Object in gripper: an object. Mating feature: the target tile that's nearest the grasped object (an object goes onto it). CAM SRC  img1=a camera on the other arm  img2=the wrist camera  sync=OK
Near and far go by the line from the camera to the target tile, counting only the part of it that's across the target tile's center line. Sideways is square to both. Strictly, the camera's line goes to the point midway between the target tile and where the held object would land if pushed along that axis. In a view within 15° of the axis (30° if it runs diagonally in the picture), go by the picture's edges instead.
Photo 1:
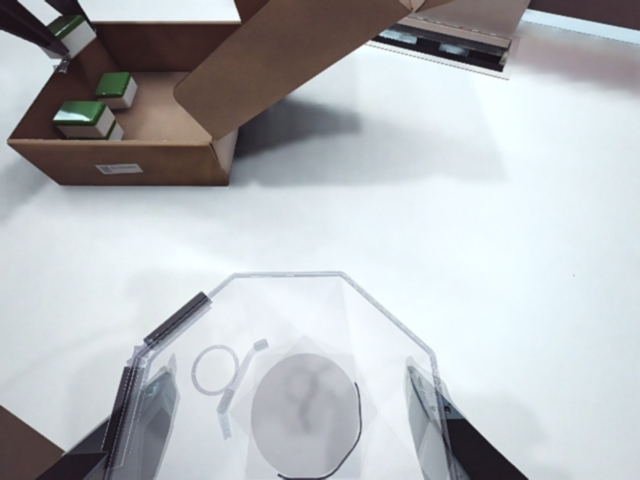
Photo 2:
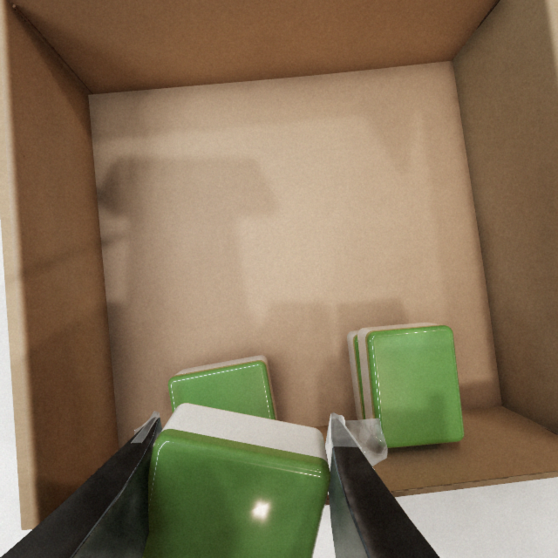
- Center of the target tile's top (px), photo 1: (111, 82)
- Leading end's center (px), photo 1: (75, 48)
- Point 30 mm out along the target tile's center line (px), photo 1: (94, 58)
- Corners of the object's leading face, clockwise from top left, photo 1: (50, 60), (77, 37), (98, 36), (71, 60)
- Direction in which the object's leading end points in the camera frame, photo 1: [0.17, 0.49, 0.85]
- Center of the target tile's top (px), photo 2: (221, 407)
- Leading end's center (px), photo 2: (241, 463)
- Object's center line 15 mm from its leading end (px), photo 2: (235, 498)
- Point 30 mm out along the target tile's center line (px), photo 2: (208, 433)
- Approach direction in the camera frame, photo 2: [0.00, 0.05, 1.00]
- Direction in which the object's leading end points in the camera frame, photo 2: [0.01, -0.11, 0.99]
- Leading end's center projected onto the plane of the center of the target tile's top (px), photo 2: (252, 413)
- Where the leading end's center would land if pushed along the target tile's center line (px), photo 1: (104, 89)

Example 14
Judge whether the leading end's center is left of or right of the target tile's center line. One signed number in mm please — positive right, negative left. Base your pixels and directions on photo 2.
13.4

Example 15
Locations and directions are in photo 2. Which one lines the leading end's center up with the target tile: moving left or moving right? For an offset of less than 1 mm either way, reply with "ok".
Left

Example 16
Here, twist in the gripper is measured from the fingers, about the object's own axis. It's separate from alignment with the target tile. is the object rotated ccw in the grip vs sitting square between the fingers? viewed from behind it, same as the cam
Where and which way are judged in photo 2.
no

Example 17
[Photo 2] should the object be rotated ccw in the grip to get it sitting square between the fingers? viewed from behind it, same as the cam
yes

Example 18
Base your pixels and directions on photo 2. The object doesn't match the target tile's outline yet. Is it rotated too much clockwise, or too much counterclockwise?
It's rotated too much clockwise.

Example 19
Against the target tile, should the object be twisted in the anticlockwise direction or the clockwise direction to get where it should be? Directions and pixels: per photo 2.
anticlockwise

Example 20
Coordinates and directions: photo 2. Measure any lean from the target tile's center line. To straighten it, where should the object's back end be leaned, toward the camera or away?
It should be leaned toward the camera.

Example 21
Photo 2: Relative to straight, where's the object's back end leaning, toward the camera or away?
It's leaning away from the camera.
